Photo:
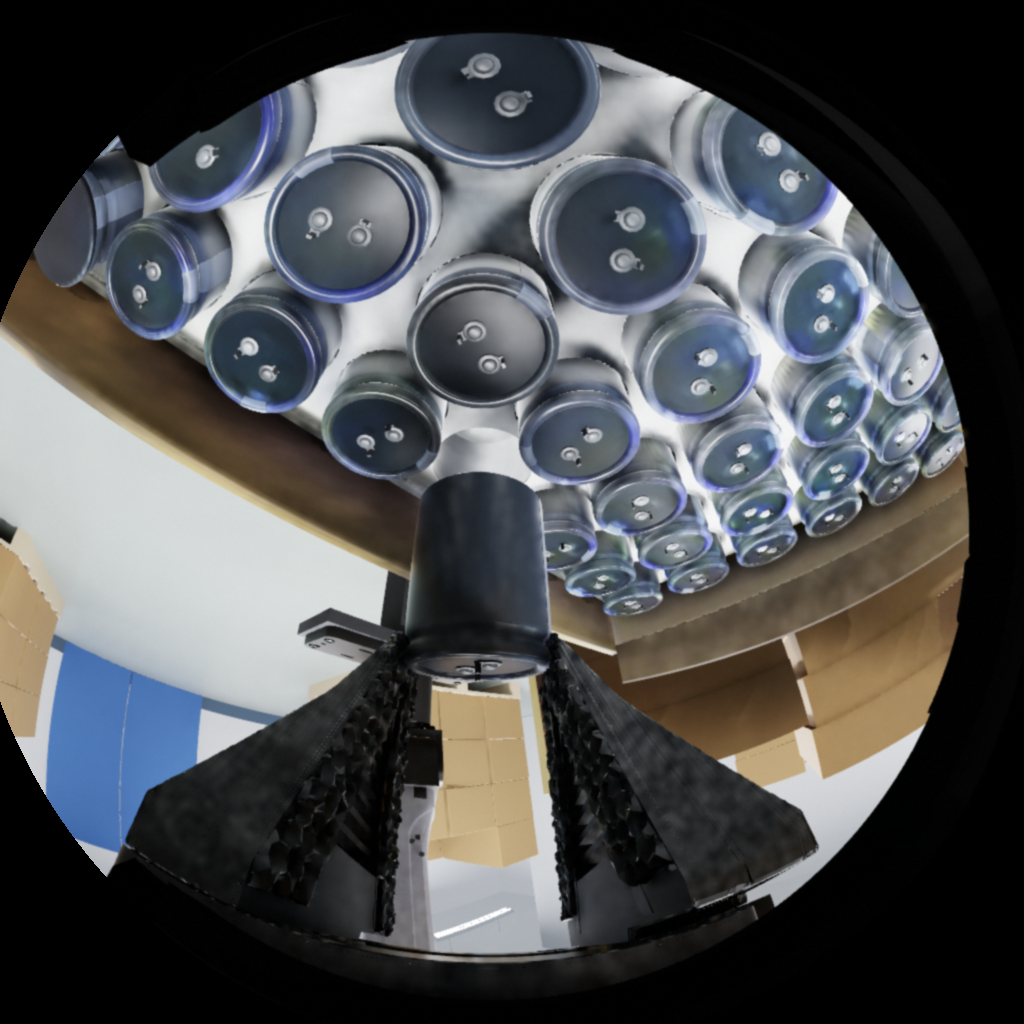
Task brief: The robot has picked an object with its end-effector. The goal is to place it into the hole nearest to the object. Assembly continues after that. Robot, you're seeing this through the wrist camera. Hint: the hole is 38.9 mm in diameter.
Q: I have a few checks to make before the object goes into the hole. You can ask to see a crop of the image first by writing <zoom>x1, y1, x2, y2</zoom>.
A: <zoom>260, 200, 730, 670</zoom>
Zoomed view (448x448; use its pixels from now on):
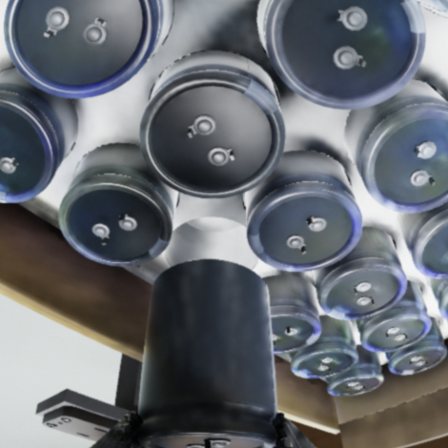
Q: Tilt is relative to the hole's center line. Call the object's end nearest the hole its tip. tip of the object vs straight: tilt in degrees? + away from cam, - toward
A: -1.9°
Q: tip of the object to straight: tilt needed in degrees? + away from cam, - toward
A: +1.9°
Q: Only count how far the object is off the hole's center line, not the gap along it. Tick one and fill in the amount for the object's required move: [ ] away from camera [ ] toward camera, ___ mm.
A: Away from camera, 14.2 mm
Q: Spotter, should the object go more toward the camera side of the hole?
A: No
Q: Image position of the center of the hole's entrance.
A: [212, 253]
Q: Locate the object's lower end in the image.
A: [210, 294]
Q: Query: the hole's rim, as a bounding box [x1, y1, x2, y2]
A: [165, 218, 259, 283]
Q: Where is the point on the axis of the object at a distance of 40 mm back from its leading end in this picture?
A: [208, 413]
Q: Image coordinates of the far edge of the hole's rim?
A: [210, 283]
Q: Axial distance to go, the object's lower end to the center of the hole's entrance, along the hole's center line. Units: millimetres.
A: 31.5 mm
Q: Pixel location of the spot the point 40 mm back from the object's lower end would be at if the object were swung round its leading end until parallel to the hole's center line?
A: [206, 412]
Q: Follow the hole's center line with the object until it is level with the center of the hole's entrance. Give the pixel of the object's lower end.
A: [212, 228]
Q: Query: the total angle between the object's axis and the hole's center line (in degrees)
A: 2.0°
